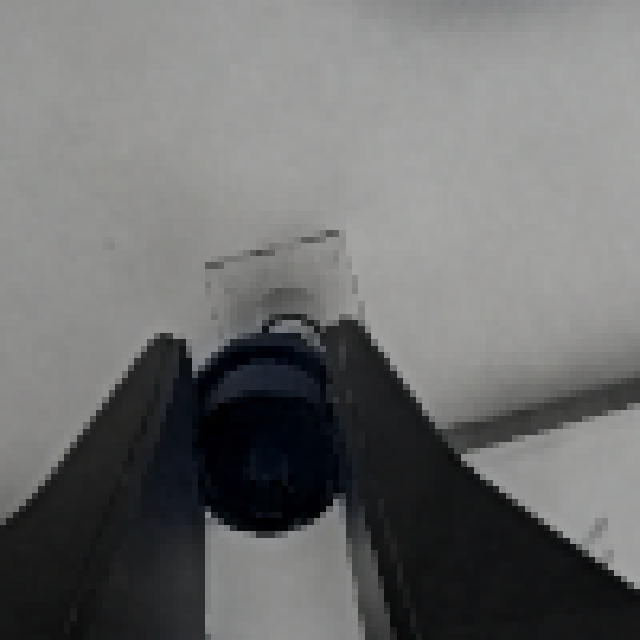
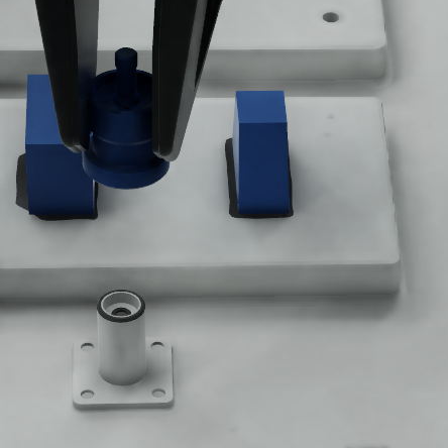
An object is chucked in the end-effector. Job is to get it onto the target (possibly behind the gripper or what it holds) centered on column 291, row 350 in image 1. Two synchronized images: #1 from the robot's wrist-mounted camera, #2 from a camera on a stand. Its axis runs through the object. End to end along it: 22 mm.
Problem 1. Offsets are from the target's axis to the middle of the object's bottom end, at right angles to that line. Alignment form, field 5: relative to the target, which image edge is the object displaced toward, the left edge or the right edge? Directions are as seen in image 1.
Left edge
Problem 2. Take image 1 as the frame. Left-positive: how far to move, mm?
-2 mm
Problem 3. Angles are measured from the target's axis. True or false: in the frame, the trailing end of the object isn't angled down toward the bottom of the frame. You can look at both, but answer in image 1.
False
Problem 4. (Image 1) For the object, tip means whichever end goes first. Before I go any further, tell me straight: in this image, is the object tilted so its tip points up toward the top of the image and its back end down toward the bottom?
Yes
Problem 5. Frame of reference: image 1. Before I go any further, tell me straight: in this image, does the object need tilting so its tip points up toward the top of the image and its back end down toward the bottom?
No
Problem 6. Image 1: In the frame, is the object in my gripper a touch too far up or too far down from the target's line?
up
